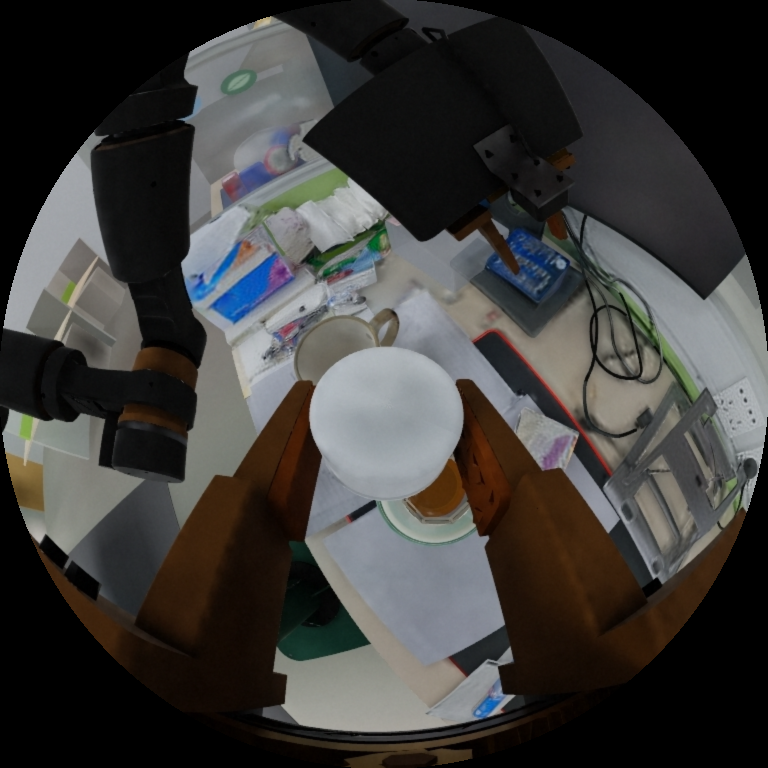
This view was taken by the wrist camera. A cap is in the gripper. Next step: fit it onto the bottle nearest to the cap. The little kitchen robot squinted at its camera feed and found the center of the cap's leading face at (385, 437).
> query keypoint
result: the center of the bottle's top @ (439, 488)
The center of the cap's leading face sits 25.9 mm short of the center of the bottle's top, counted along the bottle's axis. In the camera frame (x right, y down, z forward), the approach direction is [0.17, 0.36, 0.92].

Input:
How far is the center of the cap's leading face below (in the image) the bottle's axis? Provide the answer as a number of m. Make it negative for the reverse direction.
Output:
-0.0129
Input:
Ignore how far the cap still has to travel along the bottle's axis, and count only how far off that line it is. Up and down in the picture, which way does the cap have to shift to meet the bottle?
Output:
Down
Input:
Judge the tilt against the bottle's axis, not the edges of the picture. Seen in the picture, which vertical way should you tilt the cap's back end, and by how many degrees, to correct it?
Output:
Down, 12°
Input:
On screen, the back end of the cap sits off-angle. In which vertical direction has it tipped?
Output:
Up
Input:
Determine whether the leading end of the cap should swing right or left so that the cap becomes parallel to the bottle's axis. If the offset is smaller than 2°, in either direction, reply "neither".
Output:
right
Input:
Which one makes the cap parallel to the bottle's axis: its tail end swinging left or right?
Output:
left
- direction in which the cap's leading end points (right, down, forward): [-0.01, 0.56, 0.83]
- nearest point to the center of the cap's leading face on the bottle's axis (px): (442, 490)
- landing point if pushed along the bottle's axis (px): (398, 450)
